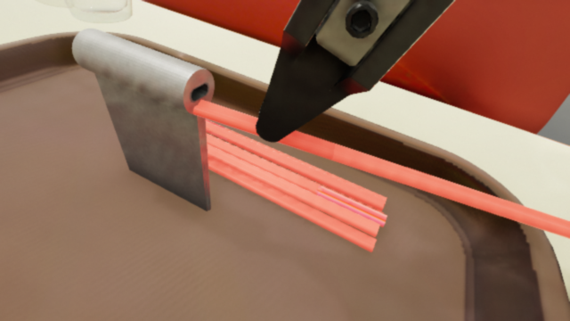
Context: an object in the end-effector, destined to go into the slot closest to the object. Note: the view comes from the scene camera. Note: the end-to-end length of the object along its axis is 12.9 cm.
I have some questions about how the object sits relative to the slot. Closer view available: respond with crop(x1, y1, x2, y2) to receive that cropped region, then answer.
crop(150, 50, 260, 160)
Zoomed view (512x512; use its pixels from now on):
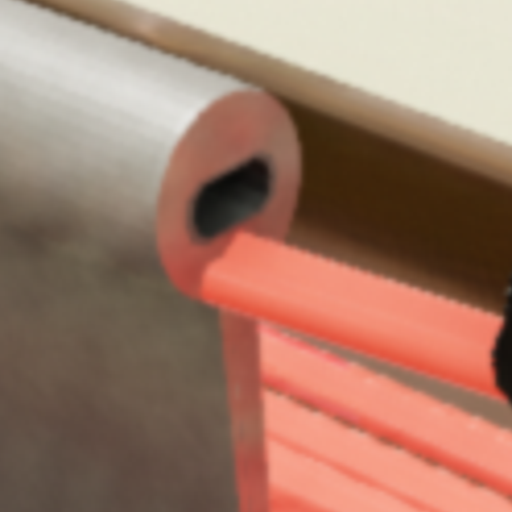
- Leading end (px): (223, 266)
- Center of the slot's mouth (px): (232, 198)
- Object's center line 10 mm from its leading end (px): (369, 314)
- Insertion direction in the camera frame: [-0.88, -0.38, 0.27]
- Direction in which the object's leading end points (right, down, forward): [-0.95, -0.31, 0.00]
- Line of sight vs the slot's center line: 54°
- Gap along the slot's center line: 1.6 mm
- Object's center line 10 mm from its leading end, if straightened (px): (350, 318)
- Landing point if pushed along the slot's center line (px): (204, 257)
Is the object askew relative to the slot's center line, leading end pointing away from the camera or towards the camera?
Towards
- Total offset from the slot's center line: 4.3 mm
